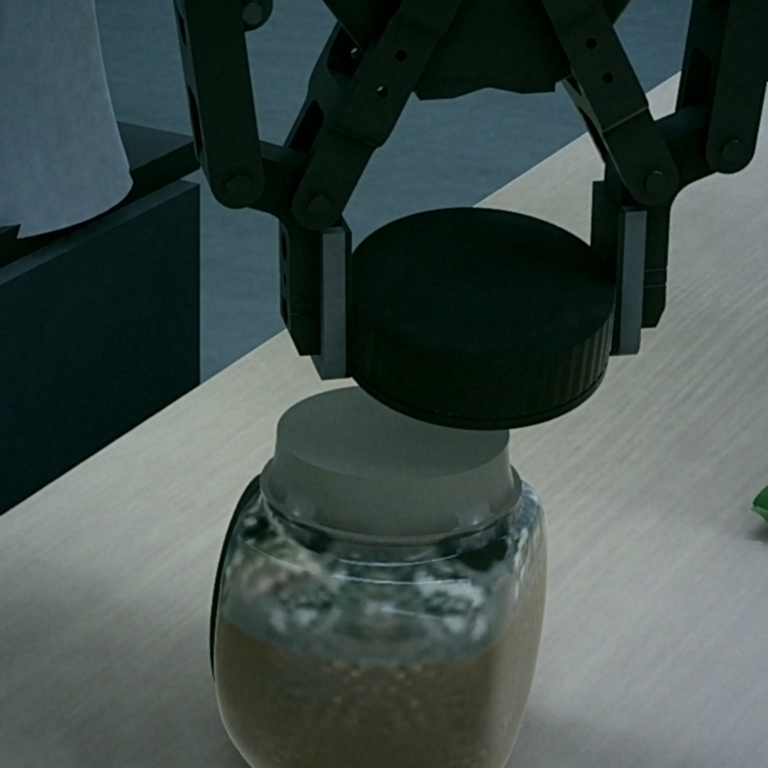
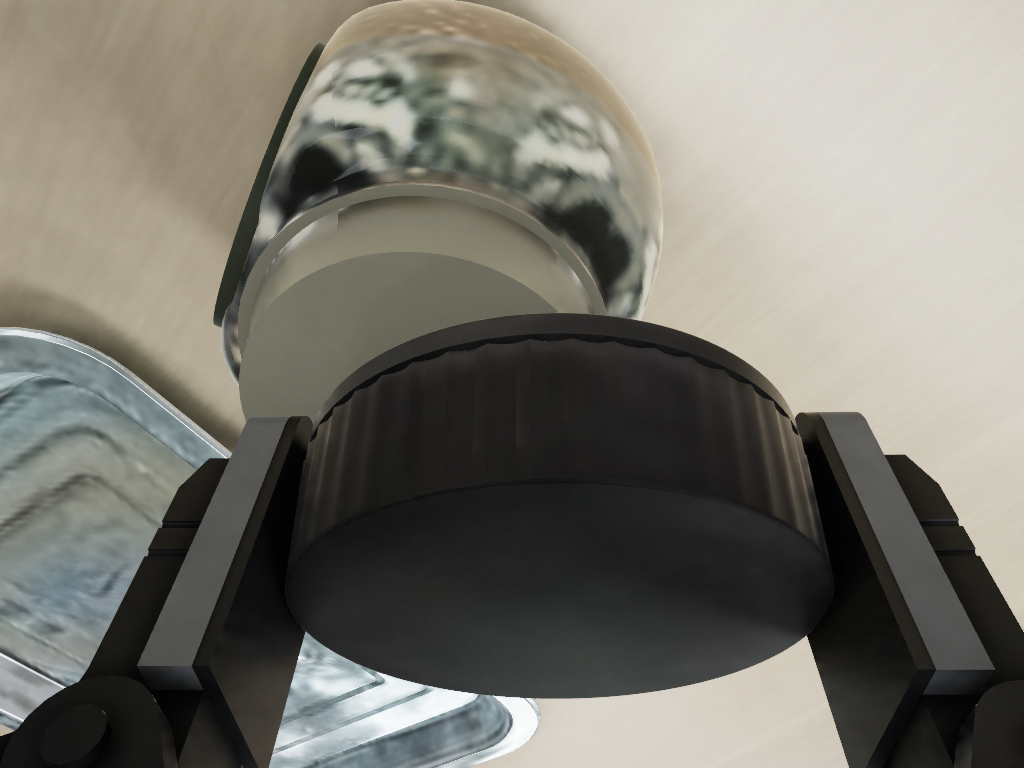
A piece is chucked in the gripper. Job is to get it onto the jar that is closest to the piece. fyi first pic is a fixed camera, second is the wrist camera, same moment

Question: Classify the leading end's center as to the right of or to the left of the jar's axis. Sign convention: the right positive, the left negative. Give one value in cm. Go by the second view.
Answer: 1.9

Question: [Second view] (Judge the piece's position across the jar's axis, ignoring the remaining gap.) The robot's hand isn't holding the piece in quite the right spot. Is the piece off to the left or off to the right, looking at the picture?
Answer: It's off to the right.

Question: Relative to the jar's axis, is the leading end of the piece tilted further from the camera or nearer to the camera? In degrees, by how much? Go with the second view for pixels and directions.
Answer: nearer, 13.8 degrees

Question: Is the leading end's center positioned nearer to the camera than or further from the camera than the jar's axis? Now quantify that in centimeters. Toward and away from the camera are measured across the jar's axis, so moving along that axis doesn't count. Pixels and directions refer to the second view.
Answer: nearer, 0.5 cm

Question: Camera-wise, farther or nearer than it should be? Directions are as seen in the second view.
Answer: Nearer
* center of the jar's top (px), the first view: [393, 430]
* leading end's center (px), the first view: [473, 348]
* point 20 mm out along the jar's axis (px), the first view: [395, 351]
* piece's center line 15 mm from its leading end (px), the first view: [478, 296]
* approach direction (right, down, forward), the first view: [-0.03, 0.92, 0.39]
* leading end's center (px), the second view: [551, 476]
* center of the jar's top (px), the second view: [420, 410]
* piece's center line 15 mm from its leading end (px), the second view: [553, 582]
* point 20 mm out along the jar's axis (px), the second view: [406, 505]
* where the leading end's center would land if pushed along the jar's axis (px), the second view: [545, 391]
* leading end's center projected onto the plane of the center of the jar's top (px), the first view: [470, 419]
